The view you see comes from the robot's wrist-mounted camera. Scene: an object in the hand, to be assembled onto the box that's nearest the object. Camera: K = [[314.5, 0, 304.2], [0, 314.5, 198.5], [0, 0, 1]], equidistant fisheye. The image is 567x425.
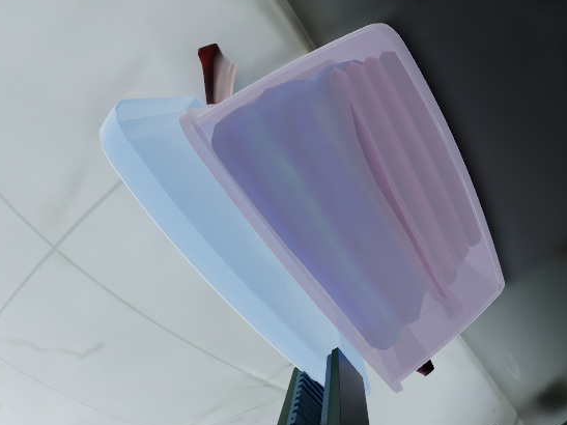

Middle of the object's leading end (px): [270, 232]
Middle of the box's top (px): [301, 247]
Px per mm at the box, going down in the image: 1.7
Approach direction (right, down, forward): [0.83, -0.56, -0.05]
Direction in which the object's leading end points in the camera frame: [0.82, -0.56, -0.15]
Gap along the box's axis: 9.3 mm
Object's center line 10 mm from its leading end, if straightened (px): [257, 241]
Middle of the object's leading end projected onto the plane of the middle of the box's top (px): [284, 223]
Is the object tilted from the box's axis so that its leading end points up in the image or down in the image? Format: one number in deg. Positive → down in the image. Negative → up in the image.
0
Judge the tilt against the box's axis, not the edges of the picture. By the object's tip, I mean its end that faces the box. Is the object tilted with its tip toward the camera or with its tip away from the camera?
It's tilted 6° with its tip toward the camera.
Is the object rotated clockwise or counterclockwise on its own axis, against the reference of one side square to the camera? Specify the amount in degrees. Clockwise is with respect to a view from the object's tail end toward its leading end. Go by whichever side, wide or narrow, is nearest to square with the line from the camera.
18° clockwise
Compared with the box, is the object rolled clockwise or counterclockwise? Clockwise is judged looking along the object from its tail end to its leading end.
Counterclockwise
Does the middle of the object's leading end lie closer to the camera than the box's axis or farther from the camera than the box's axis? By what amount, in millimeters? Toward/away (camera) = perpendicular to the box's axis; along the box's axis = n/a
Hard to tell from this view: somewhere between 14.0 mm closer and 3.0 mm farther. A closer look or another angle would help.
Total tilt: 6°
